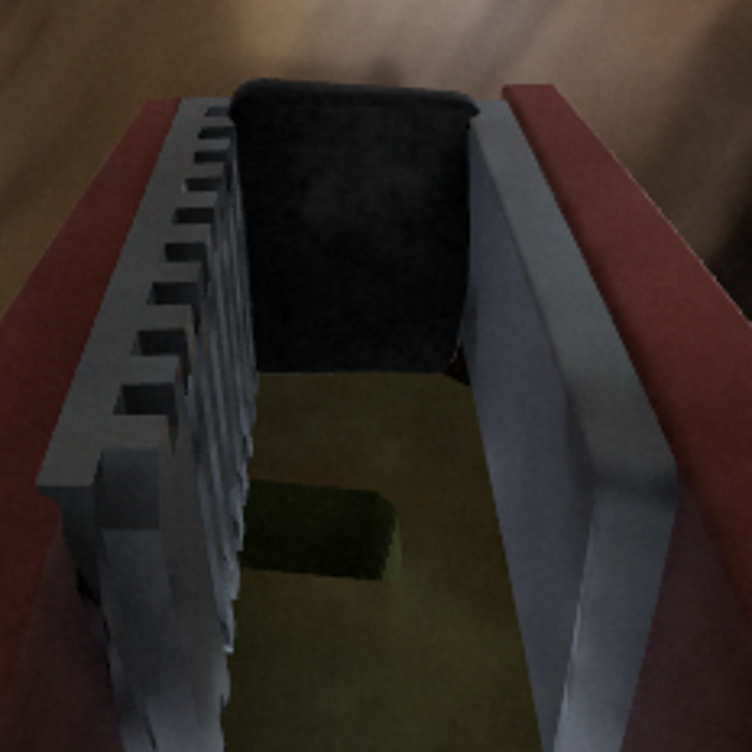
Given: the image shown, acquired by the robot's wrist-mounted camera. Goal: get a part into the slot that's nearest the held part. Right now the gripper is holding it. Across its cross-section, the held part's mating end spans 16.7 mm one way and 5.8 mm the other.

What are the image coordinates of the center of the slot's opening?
[265, 523]
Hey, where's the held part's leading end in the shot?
[346, 367]
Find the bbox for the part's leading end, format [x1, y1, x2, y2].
[239, 348, 451, 387]
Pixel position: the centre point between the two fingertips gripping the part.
[354, 220]
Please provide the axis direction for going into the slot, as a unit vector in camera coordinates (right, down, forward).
[-0.14, 0.90, 0.42]
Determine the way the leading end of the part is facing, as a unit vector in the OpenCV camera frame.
[-0.04, 0.90, 0.43]
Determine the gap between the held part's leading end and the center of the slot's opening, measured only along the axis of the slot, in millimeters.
13.8 mm
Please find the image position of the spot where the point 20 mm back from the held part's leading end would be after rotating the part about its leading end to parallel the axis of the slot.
[391, 112]
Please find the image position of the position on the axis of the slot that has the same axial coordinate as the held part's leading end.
[285, 381]
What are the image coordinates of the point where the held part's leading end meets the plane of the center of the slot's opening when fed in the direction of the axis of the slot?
[321, 506]
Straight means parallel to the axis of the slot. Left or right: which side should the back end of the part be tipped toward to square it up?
Right
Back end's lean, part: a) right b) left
b
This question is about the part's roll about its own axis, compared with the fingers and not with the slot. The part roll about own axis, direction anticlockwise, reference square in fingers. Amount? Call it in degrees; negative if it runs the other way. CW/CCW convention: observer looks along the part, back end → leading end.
0.1
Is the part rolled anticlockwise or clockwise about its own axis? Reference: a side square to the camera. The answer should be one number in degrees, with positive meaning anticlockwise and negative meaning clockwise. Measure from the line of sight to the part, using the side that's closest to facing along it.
2.9
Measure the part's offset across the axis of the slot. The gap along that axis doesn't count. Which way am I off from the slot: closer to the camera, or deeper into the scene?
Deeper into the scene.
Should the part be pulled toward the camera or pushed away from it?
pulled
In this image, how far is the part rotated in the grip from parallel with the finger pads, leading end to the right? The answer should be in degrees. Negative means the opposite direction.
-4.8
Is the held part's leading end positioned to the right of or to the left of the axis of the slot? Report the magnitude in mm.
right, 4.2 mm
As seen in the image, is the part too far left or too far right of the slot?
Too far right
